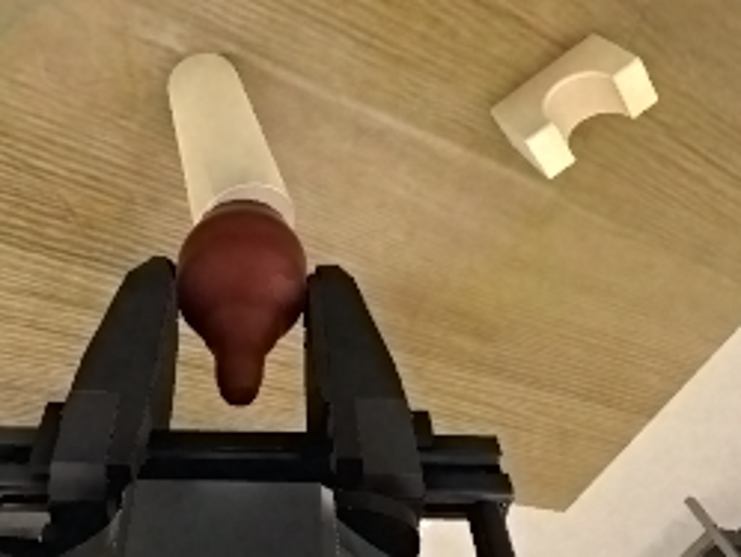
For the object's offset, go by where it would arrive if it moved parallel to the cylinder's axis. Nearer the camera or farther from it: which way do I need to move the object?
Farther from it.
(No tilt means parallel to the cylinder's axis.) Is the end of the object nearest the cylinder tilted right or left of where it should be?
right
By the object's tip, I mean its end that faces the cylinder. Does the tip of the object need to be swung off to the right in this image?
No.
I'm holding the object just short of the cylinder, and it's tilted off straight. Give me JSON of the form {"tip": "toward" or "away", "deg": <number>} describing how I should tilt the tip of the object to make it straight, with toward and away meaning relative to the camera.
{"tip": "toward", "deg": 3}
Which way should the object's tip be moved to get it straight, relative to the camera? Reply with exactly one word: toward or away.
toward
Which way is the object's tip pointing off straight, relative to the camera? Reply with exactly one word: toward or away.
away
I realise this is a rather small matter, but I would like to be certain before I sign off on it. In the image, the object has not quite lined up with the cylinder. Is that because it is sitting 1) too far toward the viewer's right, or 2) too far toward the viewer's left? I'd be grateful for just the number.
2
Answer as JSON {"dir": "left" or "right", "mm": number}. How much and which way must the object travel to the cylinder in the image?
{"dir": "right", "mm": 1.9}
